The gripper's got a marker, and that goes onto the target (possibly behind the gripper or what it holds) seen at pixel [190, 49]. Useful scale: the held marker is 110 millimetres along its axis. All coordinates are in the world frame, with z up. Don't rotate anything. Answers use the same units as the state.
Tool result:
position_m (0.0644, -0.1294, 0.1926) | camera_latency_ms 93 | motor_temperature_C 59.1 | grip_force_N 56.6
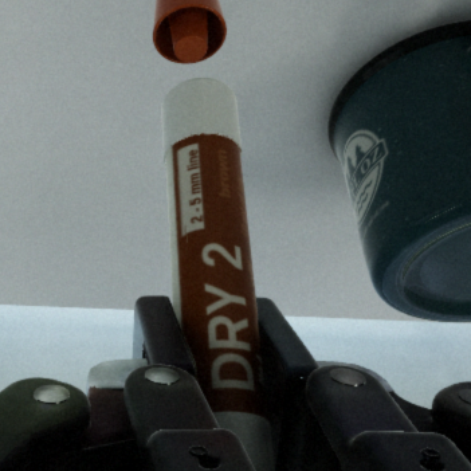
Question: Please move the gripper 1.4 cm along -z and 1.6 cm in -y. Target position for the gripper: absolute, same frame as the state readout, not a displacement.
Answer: (0.0644, -0.1454, 0.1786)

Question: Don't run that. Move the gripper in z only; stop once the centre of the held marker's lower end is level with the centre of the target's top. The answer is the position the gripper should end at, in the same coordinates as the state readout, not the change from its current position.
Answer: (0.0644, -0.1294, 0.1741)
